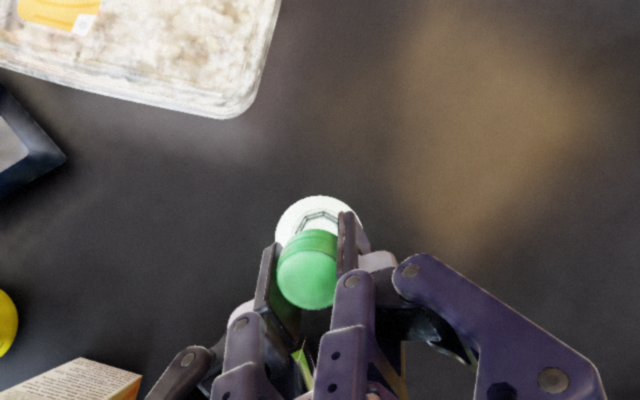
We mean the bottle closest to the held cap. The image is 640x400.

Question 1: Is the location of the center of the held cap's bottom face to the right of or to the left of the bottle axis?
left
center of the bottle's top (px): [320, 236]
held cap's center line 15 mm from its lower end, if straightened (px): [315, 259]

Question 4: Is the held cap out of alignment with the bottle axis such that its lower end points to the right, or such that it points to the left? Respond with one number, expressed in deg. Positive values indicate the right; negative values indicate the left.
5

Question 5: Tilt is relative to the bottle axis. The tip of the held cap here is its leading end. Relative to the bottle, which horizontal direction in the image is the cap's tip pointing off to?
Right

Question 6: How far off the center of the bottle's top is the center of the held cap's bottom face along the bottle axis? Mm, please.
Unclear when looking along the axis: roughly 0 to 18 mm. A side view would help.
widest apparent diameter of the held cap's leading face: 68 px
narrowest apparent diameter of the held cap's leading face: 60 px
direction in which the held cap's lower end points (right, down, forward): [0.08, -0.32, 0.94]

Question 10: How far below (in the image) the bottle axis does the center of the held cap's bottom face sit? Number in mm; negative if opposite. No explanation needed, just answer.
8.7

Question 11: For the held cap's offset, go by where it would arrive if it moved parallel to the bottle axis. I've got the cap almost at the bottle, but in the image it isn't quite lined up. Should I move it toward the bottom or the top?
top
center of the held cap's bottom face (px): [315, 258]
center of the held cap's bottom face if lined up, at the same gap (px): [321, 235]

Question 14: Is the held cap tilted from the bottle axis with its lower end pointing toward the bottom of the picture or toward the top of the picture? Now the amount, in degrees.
up, 25°

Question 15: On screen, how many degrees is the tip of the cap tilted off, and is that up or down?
25°, up
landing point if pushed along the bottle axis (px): [315, 257]
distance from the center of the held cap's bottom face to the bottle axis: 8.9 mm
